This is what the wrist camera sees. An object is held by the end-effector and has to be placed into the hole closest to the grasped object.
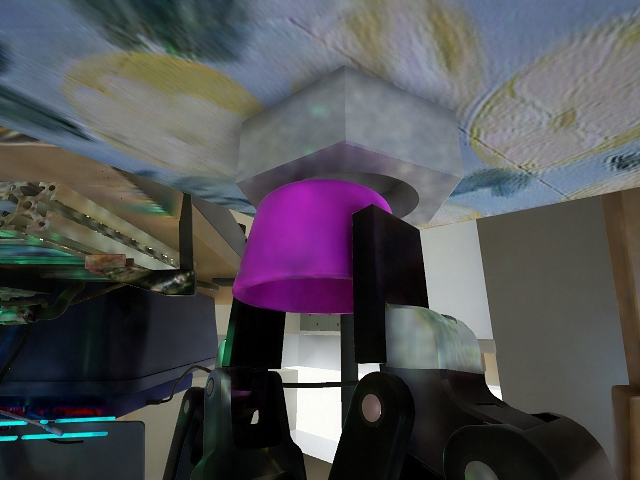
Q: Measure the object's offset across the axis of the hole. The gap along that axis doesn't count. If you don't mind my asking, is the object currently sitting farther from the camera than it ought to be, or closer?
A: closer
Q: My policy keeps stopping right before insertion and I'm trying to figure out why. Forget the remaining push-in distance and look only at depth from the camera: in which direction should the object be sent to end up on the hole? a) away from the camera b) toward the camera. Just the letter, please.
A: a
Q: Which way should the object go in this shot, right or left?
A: It should go right.
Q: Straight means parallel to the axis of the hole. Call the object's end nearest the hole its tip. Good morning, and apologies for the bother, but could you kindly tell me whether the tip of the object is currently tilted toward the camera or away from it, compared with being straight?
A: Away
